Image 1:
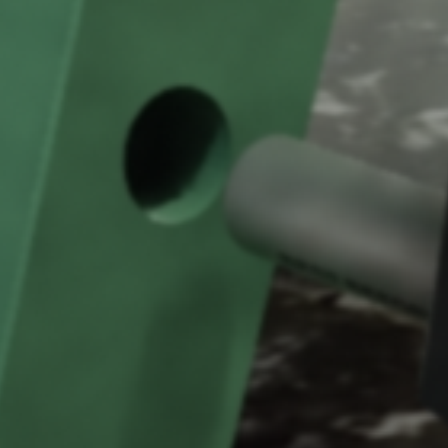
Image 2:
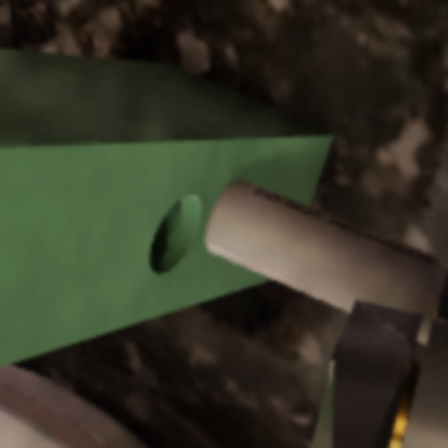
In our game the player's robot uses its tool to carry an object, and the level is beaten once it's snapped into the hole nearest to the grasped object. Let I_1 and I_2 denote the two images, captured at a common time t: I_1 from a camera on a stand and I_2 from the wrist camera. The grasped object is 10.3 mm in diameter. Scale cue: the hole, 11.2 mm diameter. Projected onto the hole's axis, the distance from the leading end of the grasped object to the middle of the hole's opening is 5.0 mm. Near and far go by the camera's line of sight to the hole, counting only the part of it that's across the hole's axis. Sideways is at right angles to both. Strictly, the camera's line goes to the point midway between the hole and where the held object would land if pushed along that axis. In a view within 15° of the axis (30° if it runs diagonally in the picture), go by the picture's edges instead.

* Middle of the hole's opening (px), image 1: (179,155)
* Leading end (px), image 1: (262,192)
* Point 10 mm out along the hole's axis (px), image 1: (267,183)
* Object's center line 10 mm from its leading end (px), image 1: (354,227)
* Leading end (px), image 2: (222,214)
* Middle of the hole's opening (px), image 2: (176,234)
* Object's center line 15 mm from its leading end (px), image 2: (320,254)
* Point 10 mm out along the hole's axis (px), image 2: (236,264)
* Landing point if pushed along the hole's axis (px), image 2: (192,199)
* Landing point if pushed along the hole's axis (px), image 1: (219,178)
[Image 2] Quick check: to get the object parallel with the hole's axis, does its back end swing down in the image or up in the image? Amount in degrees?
3° down
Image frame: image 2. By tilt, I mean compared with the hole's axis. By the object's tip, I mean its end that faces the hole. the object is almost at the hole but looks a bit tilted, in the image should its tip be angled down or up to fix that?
its tip should be angled up.
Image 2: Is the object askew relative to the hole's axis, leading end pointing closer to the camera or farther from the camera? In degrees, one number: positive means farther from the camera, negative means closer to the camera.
-2
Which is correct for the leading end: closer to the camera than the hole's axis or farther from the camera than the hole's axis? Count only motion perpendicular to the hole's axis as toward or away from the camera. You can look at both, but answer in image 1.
Farther
